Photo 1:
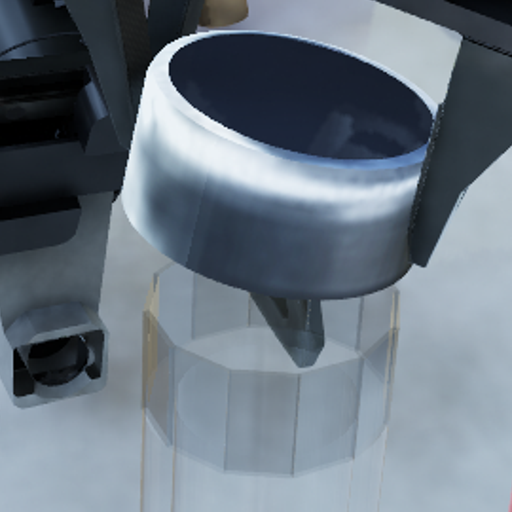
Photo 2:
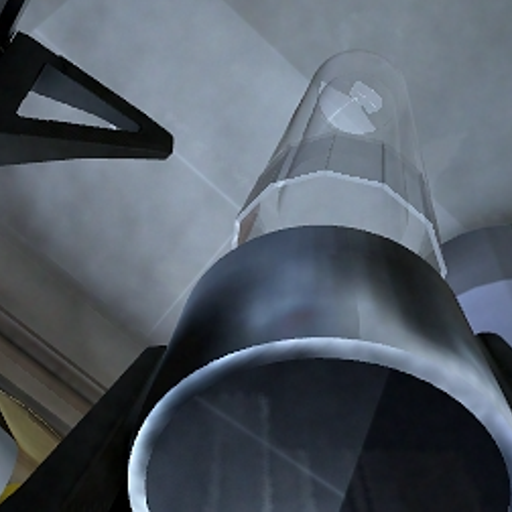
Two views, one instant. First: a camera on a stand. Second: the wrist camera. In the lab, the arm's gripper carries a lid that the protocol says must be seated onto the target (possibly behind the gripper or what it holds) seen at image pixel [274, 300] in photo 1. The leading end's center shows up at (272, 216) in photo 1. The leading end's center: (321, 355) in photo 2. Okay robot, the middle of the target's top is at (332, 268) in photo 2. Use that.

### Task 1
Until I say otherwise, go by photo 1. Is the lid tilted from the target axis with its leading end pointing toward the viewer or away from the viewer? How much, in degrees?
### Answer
Toward, 1.4 degrees

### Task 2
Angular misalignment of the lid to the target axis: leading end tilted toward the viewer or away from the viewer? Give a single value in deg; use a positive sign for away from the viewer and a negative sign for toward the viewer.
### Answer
-1.4

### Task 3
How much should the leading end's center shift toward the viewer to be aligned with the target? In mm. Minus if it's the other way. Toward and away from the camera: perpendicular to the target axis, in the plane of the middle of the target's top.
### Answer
-4.0

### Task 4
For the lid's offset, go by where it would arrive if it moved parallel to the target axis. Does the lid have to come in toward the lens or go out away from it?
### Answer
out

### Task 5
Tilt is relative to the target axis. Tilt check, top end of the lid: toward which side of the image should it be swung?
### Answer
Left

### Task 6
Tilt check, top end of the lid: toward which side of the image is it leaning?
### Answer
Right
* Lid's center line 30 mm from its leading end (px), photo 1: (303, 97)
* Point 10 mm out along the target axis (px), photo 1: (276, 263)
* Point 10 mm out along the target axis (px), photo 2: (328, 293)
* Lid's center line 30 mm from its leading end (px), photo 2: (324, 499)
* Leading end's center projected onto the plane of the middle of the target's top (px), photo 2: (332, 280)
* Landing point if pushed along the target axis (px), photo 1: (266, 309)

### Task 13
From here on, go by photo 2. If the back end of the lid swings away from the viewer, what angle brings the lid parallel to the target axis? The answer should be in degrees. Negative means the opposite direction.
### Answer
+5.8

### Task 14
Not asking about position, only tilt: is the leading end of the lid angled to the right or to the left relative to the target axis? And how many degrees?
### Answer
Left, 7.6 degrees
